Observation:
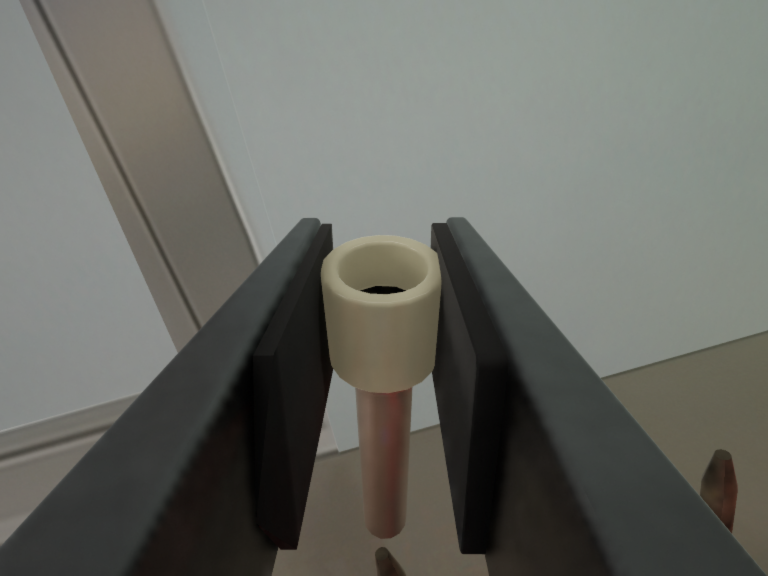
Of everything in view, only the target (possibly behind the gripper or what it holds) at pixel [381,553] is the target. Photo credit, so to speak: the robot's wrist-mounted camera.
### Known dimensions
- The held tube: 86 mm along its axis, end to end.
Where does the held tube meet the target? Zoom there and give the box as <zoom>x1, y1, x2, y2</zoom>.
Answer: <zoom>260, 396, 440, 576</zoom>
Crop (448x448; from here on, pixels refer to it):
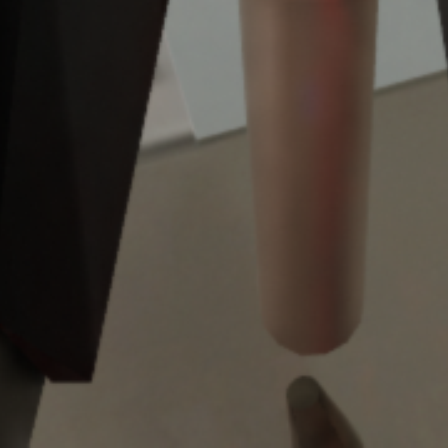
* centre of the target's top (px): (302, 392)
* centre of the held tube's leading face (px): (311, 300)
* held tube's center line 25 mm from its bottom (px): (310, 178)
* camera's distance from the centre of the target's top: 14.7 cm
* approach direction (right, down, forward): [0.23, 0.88, 0.42]
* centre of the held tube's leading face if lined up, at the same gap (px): (286, 348)
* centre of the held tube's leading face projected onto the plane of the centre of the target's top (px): (326, 344)
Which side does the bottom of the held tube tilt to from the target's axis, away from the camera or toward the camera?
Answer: away
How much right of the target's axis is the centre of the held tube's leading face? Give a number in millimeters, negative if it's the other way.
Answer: 4
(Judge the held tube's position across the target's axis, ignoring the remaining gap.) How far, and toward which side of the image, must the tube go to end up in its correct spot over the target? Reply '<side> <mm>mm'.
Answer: left 4mm
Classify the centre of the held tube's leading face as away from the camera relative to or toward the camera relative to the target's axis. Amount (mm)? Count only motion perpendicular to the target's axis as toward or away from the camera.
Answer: away, 4 mm
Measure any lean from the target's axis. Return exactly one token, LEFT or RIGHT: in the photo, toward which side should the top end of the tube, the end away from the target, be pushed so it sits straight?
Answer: LEFT
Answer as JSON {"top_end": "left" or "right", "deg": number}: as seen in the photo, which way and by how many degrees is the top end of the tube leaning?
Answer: {"top_end": "right", "deg": 9}
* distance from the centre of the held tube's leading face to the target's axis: 6 mm
